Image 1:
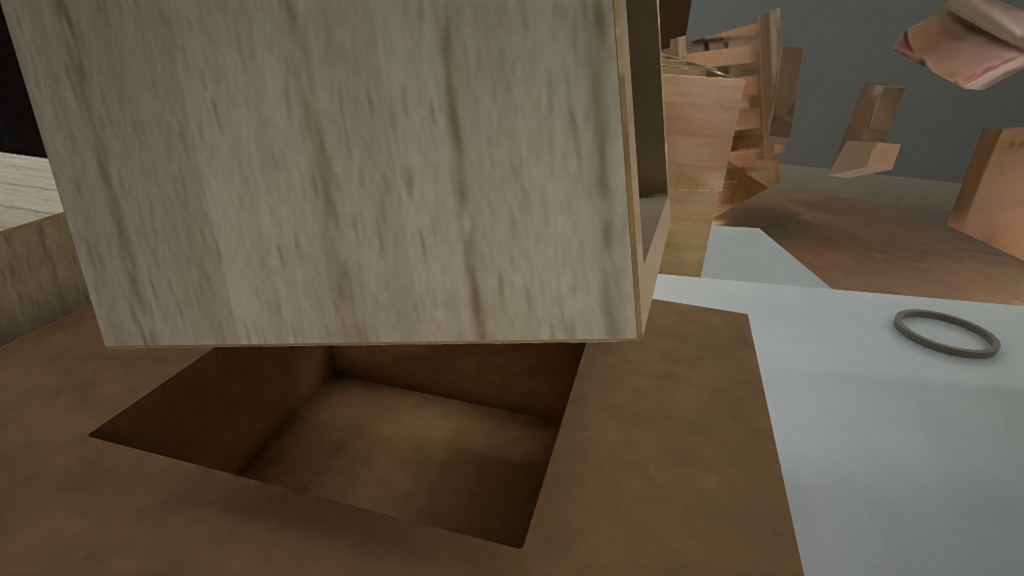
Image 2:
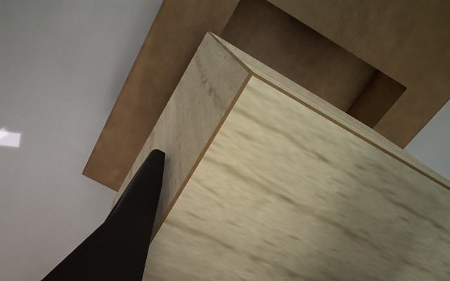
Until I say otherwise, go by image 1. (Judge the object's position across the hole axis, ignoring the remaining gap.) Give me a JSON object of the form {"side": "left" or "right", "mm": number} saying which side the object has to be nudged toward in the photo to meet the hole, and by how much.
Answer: {"side": "left", "mm": 12.4}
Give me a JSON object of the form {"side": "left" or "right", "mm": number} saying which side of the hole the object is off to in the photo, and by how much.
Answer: {"side": "right", "mm": 12.4}
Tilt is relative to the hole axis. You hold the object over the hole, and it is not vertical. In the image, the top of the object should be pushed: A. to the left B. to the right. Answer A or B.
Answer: B
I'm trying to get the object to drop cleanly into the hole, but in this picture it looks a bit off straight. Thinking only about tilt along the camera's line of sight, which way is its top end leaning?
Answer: Away from the camera
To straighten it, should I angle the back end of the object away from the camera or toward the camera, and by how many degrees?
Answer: Toward the camera, 12 degrees
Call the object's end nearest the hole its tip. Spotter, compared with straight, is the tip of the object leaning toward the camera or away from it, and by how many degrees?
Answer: Toward the camera, 12°
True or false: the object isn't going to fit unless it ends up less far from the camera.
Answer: False
